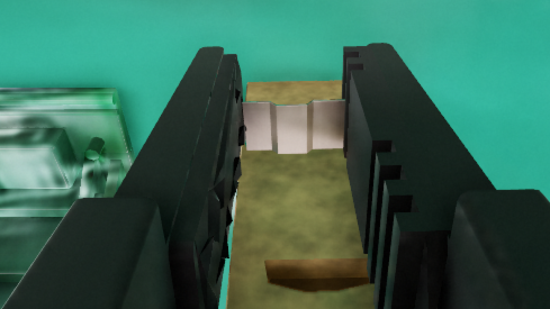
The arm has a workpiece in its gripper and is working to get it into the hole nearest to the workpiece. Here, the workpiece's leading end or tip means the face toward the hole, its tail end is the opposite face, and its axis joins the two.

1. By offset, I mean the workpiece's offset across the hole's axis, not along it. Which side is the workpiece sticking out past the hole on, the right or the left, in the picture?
left
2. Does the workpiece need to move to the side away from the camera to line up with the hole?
No
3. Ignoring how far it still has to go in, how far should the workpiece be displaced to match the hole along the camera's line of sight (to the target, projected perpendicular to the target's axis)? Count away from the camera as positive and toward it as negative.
-11.6 mm
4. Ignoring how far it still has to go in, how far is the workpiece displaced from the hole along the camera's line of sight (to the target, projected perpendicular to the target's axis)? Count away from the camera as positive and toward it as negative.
+11.6 mm
